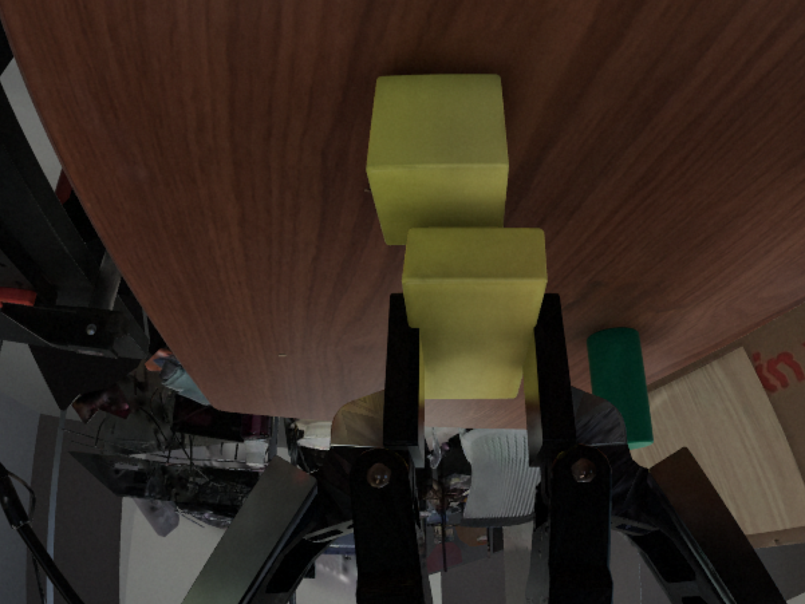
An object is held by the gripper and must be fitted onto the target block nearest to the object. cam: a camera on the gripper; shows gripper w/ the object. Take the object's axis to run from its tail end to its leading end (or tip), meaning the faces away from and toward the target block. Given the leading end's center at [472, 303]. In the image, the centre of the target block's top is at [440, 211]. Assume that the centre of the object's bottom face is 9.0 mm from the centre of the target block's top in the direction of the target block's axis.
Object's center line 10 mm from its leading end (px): [473, 336]
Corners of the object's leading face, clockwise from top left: [407, 225], [544, 225], [516, 355], [423, 356]
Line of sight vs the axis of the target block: 55°
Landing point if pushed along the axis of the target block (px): [471, 272]
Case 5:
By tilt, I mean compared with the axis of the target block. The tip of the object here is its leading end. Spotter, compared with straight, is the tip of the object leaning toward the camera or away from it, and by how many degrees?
Away from the camera, 8°
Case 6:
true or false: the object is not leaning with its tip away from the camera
false
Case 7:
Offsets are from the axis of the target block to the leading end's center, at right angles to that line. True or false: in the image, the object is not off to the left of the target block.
True
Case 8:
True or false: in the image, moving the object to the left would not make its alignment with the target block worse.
True
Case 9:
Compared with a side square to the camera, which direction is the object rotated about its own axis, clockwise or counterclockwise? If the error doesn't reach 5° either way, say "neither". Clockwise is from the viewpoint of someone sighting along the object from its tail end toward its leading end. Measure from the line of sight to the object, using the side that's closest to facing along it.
neither
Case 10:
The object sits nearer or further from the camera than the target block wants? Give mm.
Further, 28.3 mm.
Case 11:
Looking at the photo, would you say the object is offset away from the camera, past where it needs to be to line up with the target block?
Yes
